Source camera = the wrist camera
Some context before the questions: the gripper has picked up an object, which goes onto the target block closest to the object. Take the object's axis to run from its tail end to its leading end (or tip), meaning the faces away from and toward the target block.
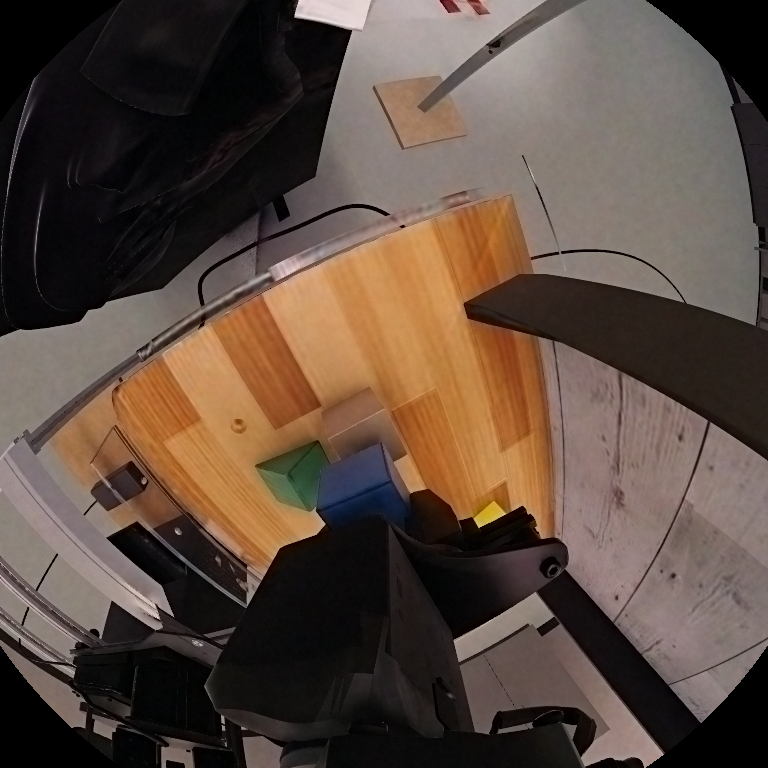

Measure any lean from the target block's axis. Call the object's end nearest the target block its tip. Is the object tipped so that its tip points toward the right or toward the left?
Its tip points toward the right.
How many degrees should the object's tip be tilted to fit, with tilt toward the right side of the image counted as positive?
-8.5°
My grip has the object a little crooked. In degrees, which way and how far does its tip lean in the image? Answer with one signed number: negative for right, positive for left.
-8.5°
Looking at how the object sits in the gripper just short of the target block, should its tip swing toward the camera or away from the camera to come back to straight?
Its tip should swing 7.3° toward the camera.
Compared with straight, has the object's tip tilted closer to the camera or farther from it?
Farther from the camera.
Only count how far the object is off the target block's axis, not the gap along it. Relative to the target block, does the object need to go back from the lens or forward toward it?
Forward toward the lens, 18.9 mm.
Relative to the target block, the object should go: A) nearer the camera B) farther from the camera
A
